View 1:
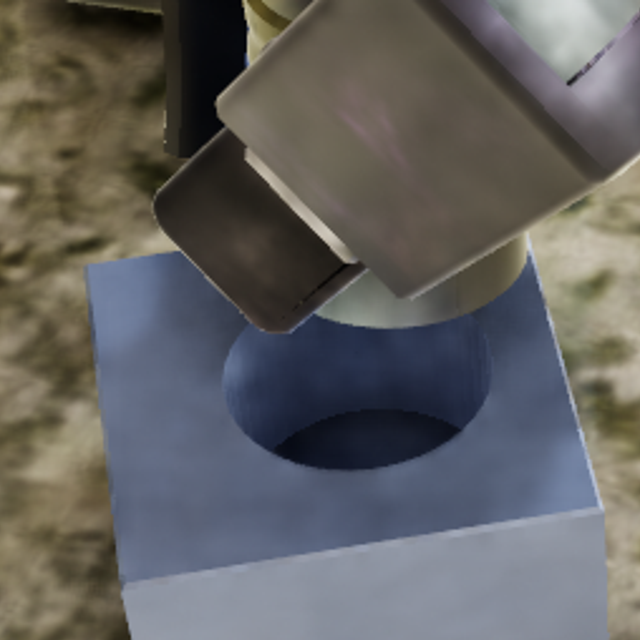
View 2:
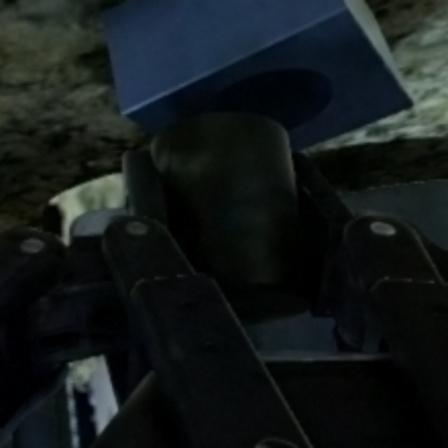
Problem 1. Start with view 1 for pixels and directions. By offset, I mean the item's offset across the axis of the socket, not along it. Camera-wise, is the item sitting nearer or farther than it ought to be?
farther
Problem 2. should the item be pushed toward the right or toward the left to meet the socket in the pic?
toward the left
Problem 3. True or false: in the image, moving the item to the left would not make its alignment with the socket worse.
True
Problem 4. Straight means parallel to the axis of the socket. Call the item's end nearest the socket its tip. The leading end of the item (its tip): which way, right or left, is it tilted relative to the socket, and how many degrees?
Left, 3°
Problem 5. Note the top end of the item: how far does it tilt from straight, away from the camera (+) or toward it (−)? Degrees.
7°
